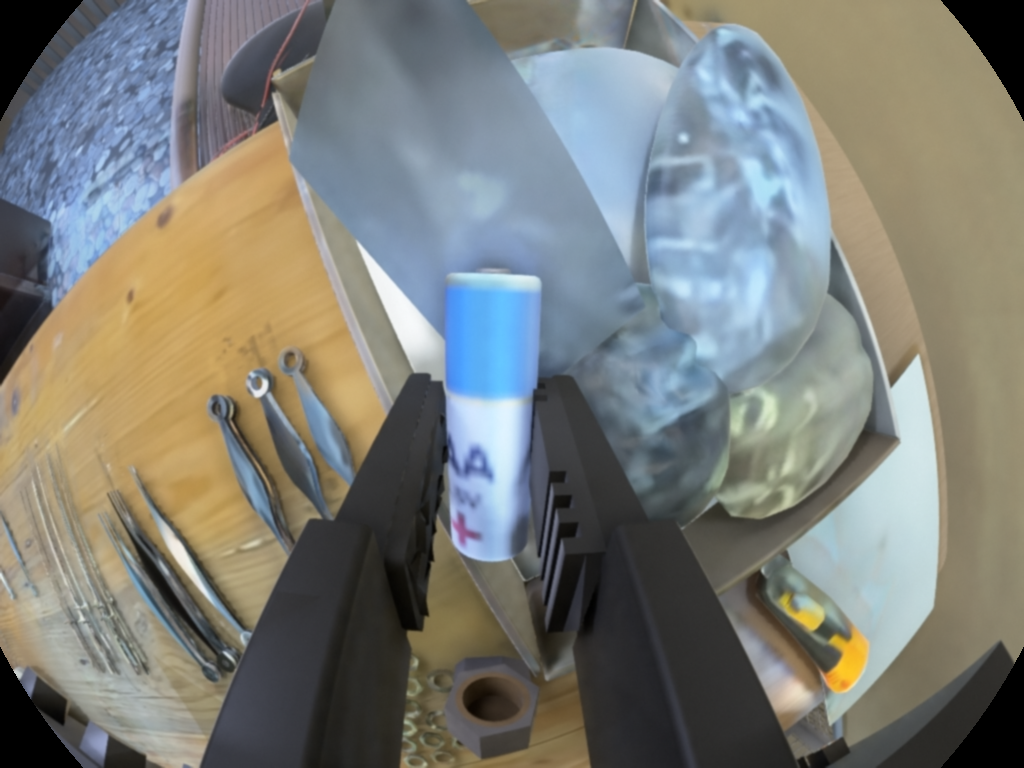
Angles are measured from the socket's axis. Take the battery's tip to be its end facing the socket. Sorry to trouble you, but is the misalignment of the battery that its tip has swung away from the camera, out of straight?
Yes

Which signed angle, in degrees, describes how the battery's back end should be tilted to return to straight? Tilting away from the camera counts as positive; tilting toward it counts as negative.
+3°

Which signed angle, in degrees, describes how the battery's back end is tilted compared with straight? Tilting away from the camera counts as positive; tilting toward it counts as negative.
-3°

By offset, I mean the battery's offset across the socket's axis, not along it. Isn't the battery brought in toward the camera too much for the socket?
Yes
